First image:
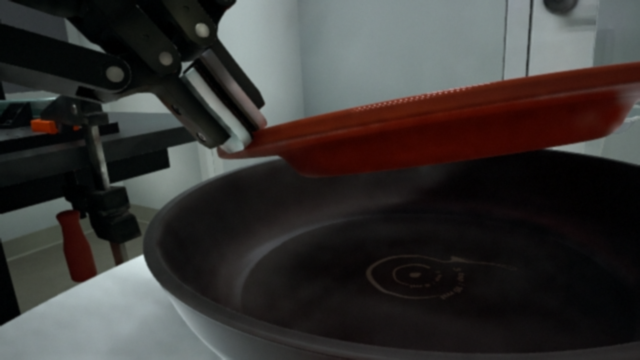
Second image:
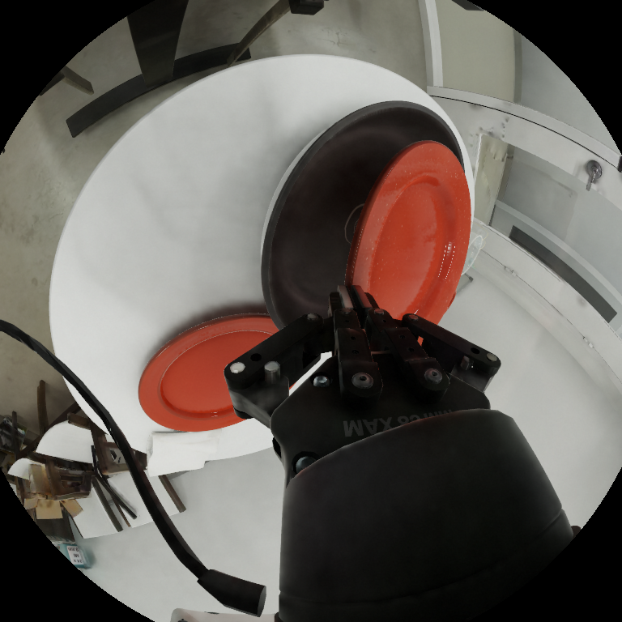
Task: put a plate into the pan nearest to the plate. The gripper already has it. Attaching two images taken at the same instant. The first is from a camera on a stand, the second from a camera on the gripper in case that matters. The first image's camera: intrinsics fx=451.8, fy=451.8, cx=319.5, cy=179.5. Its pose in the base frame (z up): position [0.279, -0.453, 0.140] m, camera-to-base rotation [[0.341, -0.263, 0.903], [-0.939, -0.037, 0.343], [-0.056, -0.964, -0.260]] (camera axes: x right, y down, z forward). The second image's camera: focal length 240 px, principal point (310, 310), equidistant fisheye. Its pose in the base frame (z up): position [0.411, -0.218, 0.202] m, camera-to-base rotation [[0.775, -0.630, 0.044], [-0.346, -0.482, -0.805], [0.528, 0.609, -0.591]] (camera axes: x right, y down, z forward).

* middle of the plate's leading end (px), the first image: (444, 157)
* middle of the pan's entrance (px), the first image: (421, 193)
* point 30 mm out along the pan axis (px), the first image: (421, 144)
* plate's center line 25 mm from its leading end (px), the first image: (438, 115)
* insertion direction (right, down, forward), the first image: [0.06, 0.96, 0.26]
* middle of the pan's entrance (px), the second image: (394, 246)
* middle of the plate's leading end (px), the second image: (413, 258)
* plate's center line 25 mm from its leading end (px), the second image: (432, 265)
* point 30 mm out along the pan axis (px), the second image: (414, 260)
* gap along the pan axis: 20 mm
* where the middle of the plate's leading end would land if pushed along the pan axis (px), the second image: (400, 249)
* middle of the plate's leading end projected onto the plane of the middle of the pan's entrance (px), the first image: (443, 190)
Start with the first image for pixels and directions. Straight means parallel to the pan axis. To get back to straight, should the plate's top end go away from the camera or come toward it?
Toward
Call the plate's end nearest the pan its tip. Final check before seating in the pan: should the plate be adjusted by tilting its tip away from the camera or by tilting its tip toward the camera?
It should be adjusted by tilting its tip 11° away from the camera.
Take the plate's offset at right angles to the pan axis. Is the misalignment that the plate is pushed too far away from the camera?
Yes
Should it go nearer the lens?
Yes
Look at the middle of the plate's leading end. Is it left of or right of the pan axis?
right
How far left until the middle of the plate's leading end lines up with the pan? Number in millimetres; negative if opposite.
+13
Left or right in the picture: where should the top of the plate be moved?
Right
